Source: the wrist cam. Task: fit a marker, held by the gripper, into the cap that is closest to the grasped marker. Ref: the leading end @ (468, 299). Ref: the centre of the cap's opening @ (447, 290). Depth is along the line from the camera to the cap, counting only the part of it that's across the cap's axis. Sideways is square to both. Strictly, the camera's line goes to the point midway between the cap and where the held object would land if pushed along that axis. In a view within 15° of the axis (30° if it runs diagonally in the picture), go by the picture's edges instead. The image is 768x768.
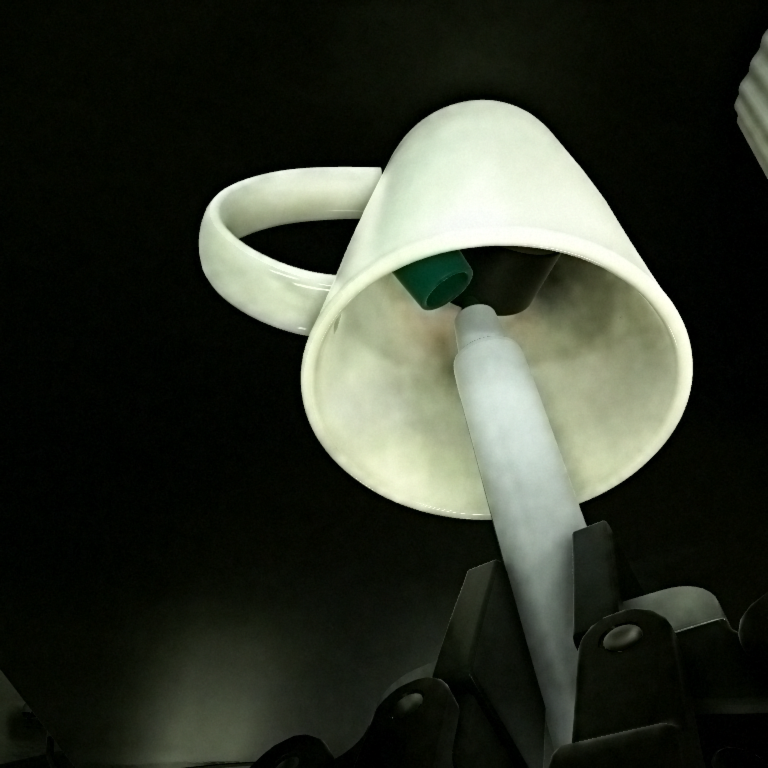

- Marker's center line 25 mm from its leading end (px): (490, 371)
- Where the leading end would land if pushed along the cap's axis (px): (461, 290)
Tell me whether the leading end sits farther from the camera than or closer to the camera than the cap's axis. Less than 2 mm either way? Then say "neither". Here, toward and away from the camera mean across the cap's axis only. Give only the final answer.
Farther
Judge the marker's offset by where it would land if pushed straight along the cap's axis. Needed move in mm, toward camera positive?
5.6 mm
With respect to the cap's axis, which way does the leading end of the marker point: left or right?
Right
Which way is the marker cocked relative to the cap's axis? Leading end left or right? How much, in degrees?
13° right
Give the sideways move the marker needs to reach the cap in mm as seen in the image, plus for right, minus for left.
-3.0 mm
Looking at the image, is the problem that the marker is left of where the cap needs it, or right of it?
It's right of it.
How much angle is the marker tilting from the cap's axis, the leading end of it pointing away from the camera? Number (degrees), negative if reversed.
25
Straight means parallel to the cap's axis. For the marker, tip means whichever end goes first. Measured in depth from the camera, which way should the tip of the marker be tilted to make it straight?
Toward the camera
